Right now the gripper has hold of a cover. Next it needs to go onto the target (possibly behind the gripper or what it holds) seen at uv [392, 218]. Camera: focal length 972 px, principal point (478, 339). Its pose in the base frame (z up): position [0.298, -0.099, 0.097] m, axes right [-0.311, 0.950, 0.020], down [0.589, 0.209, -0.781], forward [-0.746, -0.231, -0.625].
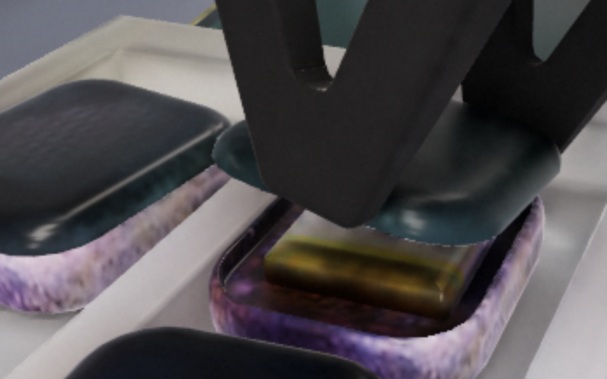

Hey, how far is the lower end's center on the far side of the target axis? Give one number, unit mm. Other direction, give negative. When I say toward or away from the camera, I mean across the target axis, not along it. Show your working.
Lower end at (400, 158), target at (392, 218)
Gap along the axis ≈ 8.6 mm
Pushed straight on, it lands at (402, 212)
Its miss has a component of 5.7 px away from the camera
Scale that way ≈ 3.72 px/mm
Offset = 5.7 / 3.72 = 1.5 mm
Final answer: 1.5
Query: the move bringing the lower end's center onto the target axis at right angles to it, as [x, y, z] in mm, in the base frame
[2.0, -0.7, 0.0]
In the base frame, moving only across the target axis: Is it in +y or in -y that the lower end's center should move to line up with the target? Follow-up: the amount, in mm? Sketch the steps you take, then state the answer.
Move right ≈ -1.4 mm, along [-0.39, 0.92, 0.00]
Move away from the camera ≈ -1.5 mm, along [-0.92, -0.39, 0.00]
y: -1.4 × 0.92 + -1.5 × -0.39 = -0.7 mm
Final answer: -y, 0.7 mm
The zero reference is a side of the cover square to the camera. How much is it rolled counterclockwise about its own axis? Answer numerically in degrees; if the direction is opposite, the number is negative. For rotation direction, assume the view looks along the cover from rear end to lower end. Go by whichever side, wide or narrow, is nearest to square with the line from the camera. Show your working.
Across its lower end, its midline runs from (276, 117) to (532, 201)
Square to the camera, that would run from (258, 132) to (538, 184)
So it's rolled about 21° clockwise
Final answer: -21
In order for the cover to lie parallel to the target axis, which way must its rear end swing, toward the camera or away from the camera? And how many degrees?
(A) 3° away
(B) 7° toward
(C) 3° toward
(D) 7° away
B
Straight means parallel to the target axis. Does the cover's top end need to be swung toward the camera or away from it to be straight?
The top end needs to be swung toward the camera.
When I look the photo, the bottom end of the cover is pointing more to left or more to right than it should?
left
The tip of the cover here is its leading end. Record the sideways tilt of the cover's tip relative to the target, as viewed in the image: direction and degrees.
Left, 11°
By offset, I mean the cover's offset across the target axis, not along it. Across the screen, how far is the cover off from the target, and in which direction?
1.4 mm to the right
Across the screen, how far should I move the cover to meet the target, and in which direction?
1.4 mm to the left
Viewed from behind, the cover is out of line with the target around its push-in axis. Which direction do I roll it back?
Counterclockwise
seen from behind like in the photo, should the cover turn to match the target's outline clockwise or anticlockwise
anticlockwise
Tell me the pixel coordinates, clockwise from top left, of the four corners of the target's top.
(347, 156), (513, 186), (447, 295), (257, 255)
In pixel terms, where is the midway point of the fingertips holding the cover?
(423, 180)
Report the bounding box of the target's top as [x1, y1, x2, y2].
[257, 156, 513, 295]
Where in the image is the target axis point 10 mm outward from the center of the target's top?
(390, 154)
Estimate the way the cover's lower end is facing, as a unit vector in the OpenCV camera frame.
[-0.20, 0.84, 0.50]
